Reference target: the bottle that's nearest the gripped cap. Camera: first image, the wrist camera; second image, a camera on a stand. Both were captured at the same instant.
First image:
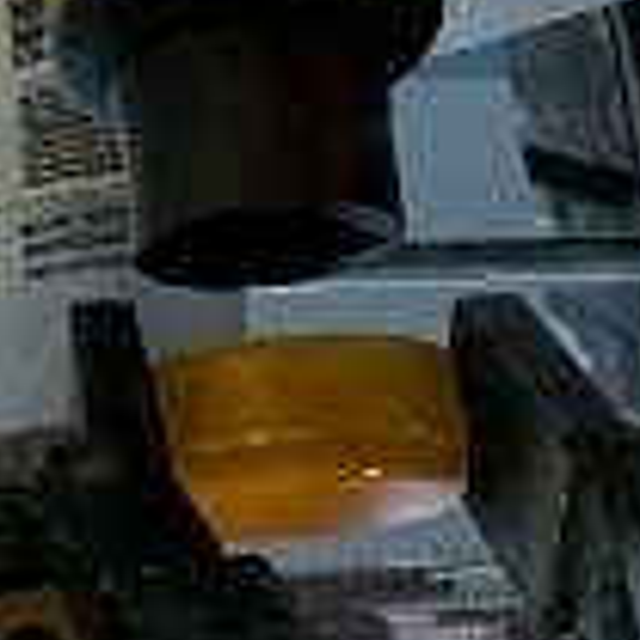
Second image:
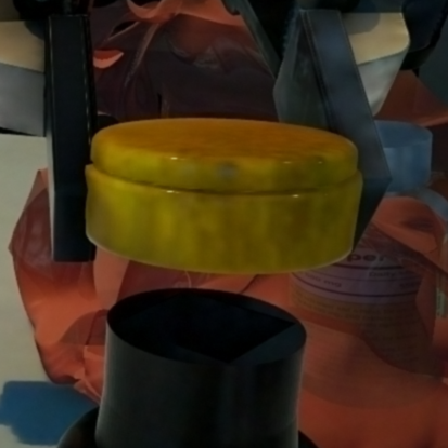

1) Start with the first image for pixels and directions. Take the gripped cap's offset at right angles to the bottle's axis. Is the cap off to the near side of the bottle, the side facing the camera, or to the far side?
far
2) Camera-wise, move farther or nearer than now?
Nearer
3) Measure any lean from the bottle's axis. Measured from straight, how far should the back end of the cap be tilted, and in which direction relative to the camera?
2.5°, away from the camera
